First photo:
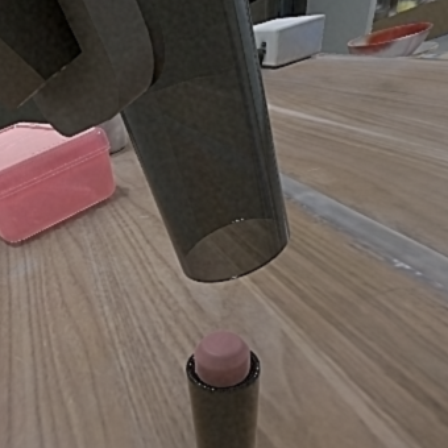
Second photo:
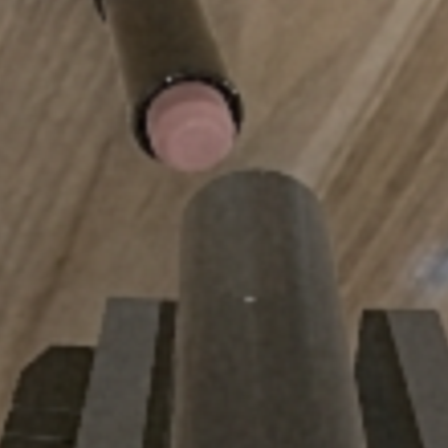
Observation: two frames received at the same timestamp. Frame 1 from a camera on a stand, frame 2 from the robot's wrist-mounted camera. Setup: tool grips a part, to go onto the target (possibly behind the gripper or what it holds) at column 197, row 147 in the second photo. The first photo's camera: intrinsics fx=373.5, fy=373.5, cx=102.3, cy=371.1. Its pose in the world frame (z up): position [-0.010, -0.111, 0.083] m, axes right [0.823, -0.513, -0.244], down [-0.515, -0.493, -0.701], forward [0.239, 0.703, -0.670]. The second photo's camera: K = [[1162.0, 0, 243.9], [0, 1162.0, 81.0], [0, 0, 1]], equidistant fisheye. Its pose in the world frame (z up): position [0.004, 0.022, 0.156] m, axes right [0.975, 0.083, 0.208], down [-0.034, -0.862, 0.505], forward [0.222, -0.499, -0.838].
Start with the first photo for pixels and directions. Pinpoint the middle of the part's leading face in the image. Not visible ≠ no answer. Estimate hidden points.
(232, 249)
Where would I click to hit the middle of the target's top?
(221, 342)
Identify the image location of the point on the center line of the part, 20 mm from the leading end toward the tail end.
(198, 133)
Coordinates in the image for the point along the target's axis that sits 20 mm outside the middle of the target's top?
(217, 256)
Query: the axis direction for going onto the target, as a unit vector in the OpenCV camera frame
[0.24, 0.70, 0.67]
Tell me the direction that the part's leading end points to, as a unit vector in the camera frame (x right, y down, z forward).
[0.46, 0.64, 0.61]
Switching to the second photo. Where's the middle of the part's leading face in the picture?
(253, 236)
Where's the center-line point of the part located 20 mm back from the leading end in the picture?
(259, 330)
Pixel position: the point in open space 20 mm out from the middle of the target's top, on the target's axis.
(226, 238)
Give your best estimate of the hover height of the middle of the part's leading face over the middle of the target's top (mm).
19.8
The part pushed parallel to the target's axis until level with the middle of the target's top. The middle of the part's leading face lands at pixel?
(222, 146)
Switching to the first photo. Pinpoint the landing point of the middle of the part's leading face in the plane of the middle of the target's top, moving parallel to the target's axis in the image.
(233, 334)
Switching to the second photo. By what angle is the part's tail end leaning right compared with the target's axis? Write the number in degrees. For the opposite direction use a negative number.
-8
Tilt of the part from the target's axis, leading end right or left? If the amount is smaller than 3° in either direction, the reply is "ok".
Right
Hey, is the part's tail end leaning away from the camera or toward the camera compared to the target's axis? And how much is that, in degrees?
10° toward
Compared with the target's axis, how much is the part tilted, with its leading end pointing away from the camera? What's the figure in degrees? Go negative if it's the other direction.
10
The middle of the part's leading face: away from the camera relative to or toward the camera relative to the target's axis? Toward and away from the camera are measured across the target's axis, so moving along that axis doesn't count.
Away
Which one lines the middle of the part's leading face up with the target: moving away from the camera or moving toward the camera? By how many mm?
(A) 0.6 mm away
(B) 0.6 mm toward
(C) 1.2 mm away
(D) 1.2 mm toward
D
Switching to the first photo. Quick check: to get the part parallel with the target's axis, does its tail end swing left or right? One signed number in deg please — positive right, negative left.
13
